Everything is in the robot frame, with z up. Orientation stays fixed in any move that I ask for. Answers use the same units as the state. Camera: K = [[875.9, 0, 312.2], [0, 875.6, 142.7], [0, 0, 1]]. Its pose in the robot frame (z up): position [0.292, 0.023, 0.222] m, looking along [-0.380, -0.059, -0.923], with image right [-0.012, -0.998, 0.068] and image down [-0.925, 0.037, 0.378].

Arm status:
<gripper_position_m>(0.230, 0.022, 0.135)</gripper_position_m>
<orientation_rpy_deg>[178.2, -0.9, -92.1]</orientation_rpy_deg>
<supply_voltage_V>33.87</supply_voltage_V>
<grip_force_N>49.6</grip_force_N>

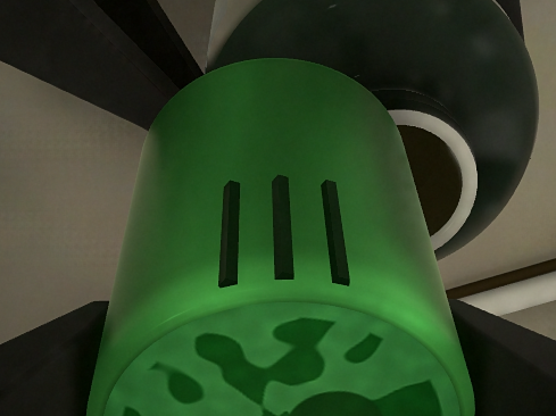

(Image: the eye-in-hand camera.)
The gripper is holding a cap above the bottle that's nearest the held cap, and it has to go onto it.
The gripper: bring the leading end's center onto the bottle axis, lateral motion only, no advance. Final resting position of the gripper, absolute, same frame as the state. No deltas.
(0.224, 0.004, 0.135)

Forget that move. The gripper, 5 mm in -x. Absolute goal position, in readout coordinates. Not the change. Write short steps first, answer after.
Now at (0.230, 0.022, 0.135)
Move by (-0.005, 0.000, 0.000)
x: 0.230 - 0.005 = 0.225
y: 0.022 + 0.000 = 0.022
z: 0.135 + 0.000 = 0.135
Final answer: (0.225, 0.022, 0.135)
